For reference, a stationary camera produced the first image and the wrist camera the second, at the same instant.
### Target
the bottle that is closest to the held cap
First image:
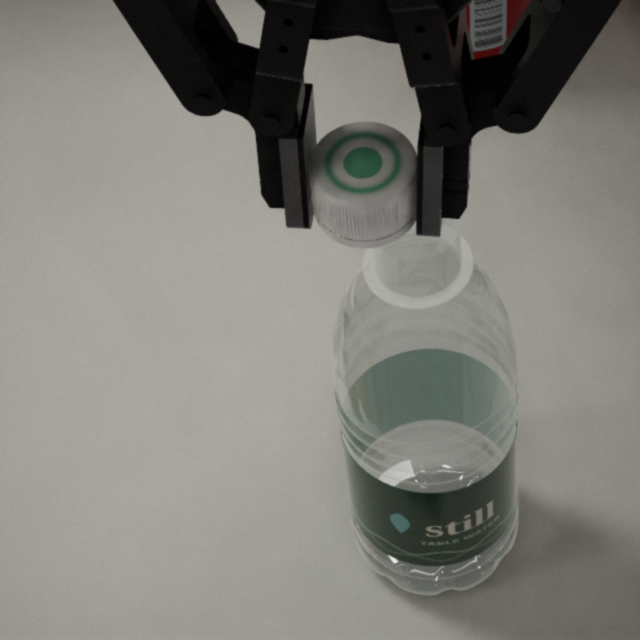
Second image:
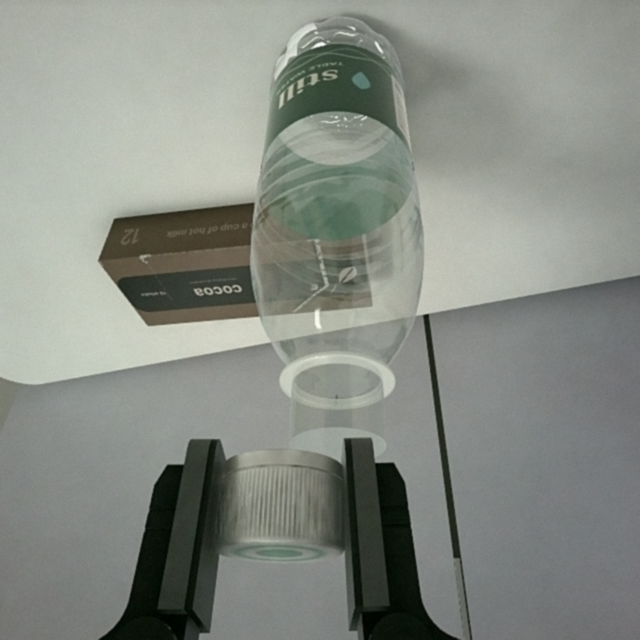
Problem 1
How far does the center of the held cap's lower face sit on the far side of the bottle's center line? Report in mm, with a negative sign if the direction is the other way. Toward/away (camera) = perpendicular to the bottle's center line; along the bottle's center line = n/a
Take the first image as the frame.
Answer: +3.2
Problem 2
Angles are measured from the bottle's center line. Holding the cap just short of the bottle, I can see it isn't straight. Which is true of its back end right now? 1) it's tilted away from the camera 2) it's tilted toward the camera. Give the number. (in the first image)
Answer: 2
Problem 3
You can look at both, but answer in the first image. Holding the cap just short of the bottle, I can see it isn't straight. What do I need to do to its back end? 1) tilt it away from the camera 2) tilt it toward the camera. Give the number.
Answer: 1
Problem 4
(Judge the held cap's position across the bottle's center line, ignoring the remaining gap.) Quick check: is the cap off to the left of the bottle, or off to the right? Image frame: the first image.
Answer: It's off to the left.
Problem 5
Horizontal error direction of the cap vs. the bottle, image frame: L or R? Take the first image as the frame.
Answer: L
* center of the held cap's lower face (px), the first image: (366, 205)
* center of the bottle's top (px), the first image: (415, 224)
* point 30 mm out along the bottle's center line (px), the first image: (411, 156)
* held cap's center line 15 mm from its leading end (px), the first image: (364, 172)
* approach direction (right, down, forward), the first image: [0.07, 0.57, 0.82]
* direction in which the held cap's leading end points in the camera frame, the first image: [0.07, 0.55, 0.83]
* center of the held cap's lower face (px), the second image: (283, 468)
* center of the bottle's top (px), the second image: (337, 447)
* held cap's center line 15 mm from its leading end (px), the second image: (280, 532)
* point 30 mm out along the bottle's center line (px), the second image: (338, 575)
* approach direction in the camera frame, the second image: [0.01, -0.82, 0.58]
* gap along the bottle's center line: 6.3 mm
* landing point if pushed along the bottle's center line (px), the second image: (285, 444)
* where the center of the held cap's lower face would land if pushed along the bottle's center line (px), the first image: (368, 219)
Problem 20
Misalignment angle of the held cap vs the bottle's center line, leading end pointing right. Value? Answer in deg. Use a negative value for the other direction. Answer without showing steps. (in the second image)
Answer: 0
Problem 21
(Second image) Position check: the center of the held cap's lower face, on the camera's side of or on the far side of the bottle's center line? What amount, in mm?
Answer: camera's side, 1.1 mm
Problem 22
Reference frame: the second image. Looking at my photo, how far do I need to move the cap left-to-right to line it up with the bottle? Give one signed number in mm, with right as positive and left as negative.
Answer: +13.5 mm
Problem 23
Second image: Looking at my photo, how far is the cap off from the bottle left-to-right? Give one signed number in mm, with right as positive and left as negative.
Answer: -13.5 mm
